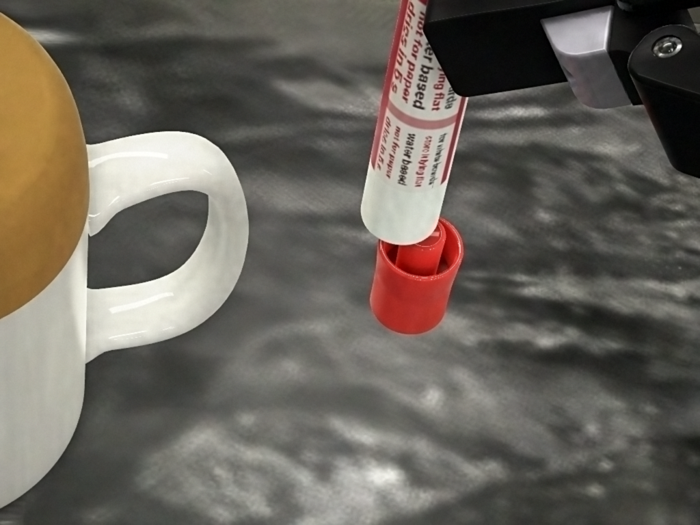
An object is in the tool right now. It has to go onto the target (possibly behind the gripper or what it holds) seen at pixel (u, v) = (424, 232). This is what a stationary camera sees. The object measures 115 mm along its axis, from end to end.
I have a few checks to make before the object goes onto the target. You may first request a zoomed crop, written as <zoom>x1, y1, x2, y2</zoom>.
<zoom>320, 120, 480, 280</zoom>
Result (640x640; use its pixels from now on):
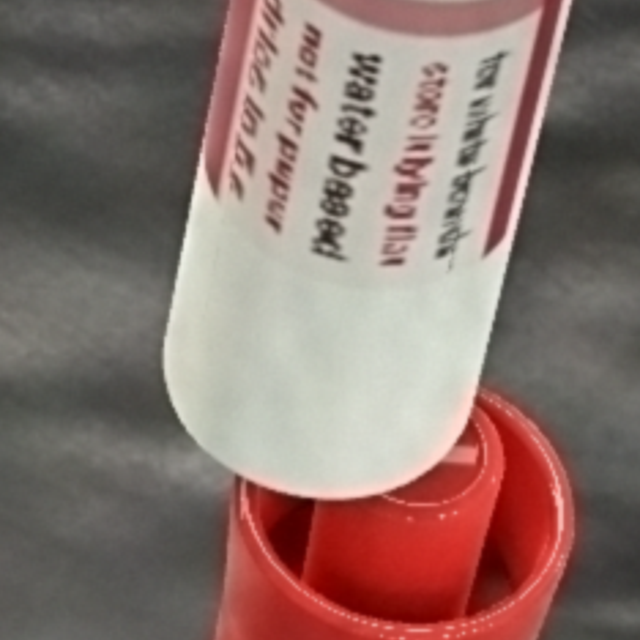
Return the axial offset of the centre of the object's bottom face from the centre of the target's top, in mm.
2.1
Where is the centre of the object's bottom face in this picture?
(317, 379)
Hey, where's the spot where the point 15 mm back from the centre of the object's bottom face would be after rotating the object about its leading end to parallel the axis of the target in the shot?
(353, 210)
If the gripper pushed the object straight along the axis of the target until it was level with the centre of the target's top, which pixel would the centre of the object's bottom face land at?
(312, 402)
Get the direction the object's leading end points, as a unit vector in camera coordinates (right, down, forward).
[-0.12, 0.59, 0.80]
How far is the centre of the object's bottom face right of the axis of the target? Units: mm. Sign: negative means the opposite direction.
-6.1
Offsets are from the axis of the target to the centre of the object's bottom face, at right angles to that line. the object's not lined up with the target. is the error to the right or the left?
to the left
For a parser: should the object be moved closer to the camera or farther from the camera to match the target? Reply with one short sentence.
It should be moved closer to the camera.
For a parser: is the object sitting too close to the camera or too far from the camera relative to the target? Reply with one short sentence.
It is too far from the camera.
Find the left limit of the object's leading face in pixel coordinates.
(163, 345)
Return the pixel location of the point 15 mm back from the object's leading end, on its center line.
(354, 208)
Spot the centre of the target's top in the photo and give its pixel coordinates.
(417, 447)
